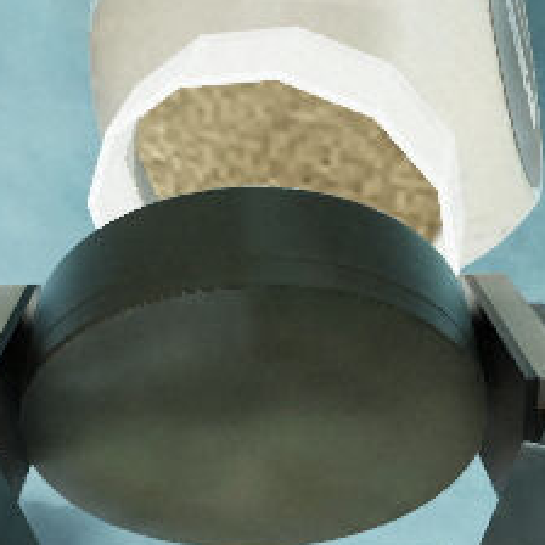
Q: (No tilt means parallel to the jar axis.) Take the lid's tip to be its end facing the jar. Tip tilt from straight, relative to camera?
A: 3.7° toward the camera.
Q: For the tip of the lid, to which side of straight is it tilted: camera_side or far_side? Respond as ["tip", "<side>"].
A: ["tip", "camera_side"]
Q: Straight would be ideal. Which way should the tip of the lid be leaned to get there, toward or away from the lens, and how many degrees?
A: Away from the lens, 3.7°
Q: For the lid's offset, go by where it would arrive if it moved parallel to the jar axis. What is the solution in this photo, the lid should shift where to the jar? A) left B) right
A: A
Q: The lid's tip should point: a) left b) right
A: b
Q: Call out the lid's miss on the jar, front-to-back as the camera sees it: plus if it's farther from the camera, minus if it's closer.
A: +10.9 mm
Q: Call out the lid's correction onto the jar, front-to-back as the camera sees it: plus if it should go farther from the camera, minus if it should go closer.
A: -10.9 mm
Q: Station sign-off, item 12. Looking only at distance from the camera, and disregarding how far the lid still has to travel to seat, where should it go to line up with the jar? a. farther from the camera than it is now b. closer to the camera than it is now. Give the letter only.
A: b
